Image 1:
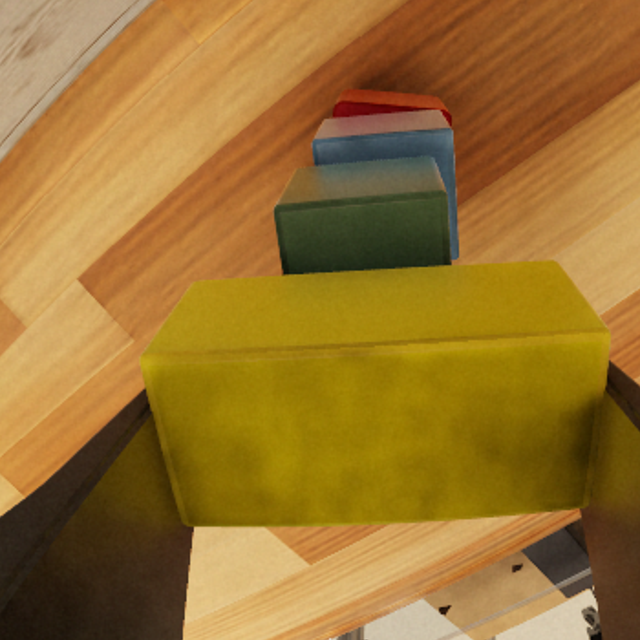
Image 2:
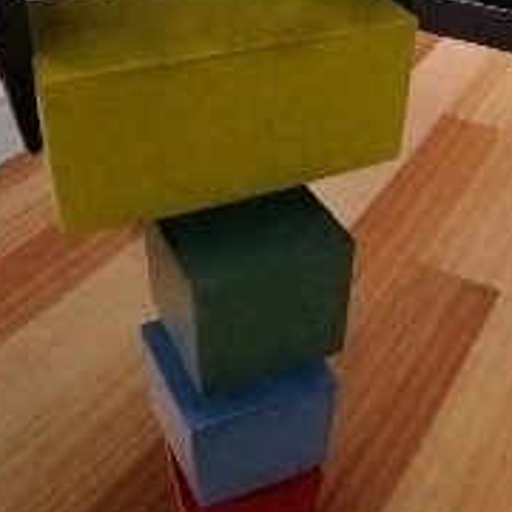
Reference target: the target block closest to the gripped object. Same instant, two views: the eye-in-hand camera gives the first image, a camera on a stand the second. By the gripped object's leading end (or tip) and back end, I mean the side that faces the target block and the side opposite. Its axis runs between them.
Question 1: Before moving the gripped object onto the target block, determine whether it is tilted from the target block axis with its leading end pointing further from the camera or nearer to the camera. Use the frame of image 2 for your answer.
Further
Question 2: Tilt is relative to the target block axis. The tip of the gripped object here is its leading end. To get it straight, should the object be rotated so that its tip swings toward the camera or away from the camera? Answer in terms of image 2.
Toward the camera
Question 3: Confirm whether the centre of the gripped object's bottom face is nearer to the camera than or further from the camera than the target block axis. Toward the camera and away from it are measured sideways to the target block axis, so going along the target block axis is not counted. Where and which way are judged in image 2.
Further
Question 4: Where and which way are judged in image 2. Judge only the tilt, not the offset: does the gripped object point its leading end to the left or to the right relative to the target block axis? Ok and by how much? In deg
0°
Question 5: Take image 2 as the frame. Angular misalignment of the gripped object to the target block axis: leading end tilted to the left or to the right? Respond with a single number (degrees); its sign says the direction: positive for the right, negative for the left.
0
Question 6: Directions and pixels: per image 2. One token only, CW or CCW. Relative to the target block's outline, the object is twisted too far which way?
CW
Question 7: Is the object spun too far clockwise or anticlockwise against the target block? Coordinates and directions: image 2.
clockwise
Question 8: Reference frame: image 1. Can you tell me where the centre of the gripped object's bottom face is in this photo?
(378, 348)
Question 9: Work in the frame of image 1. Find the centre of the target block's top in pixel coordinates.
(367, 280)
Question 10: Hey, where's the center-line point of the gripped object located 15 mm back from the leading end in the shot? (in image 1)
(378, 393)
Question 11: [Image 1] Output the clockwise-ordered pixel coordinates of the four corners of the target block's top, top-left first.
(272, 208), (447, 192), (455, 347), (296, 360)
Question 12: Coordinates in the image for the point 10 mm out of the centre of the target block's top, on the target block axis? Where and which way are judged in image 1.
(366, 305)
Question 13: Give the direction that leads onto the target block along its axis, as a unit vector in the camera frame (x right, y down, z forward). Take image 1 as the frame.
[0.02, -0.42, 0.91]
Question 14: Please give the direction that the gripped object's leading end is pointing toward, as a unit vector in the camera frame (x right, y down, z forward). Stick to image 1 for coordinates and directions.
[0.01, -0.38, 0.93]
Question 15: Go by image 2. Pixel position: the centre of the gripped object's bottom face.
(215, 154)
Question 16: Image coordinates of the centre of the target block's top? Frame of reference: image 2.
(242, 213)
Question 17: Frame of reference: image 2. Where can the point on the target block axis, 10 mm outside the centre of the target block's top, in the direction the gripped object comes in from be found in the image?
(242, 166)
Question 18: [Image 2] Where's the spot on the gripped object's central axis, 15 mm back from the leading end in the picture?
(214, 81)
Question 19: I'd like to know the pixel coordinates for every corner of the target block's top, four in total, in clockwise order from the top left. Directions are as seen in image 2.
(138, 187), (280, 154), (357, 238), (194, 288)
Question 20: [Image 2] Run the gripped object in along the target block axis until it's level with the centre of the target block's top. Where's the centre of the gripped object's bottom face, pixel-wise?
(216, 185)
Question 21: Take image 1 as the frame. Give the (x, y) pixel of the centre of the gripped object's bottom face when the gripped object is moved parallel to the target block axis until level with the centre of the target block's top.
(378, 329)
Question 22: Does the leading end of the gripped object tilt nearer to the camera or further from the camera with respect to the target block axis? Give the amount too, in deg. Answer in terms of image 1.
3° further
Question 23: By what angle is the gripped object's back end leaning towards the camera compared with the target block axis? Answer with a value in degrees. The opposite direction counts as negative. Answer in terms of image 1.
3
